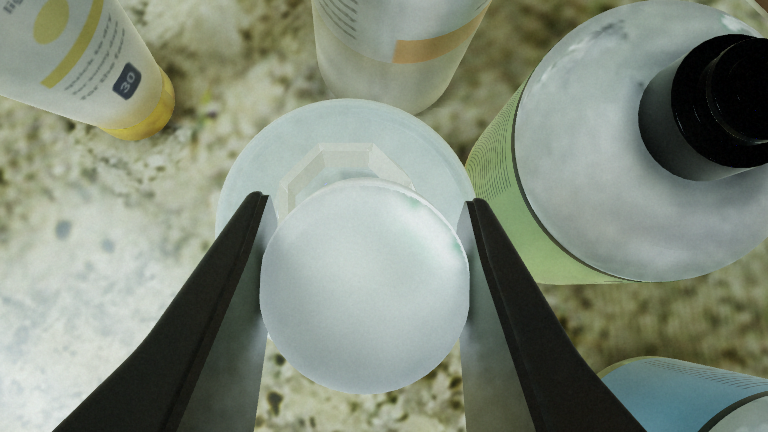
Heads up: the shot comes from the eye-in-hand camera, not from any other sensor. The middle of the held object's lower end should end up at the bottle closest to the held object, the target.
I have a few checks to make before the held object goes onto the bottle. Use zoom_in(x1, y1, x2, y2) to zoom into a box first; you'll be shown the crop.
zoom_in(250, 42, 640, 432)
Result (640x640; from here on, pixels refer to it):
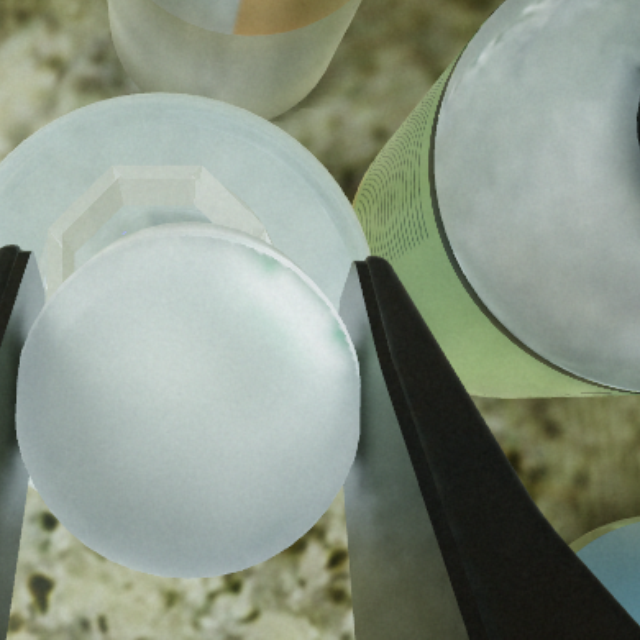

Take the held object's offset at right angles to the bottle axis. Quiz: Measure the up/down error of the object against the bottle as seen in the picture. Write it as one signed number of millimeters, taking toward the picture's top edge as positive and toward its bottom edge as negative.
-10.4 mm

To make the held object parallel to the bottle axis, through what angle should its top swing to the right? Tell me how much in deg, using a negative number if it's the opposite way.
+1

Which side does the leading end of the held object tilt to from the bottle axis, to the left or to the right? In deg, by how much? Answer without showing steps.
right, 1 degree

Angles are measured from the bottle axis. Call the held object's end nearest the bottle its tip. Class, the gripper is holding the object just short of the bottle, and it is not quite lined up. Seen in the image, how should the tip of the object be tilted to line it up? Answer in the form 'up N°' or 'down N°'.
down 10°

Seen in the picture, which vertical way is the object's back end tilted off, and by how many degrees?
Down, 10°
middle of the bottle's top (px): (157, 272)
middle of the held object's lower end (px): (190, 375)
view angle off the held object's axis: 8 degrees
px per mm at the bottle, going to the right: 10.0

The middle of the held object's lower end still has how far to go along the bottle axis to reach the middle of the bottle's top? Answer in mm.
Unclear when looking along the axis: about 2 to 16 mm. A look from the side would settle it.
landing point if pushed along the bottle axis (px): (189, 377)
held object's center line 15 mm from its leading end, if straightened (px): (192, 371)
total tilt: 10 degrees
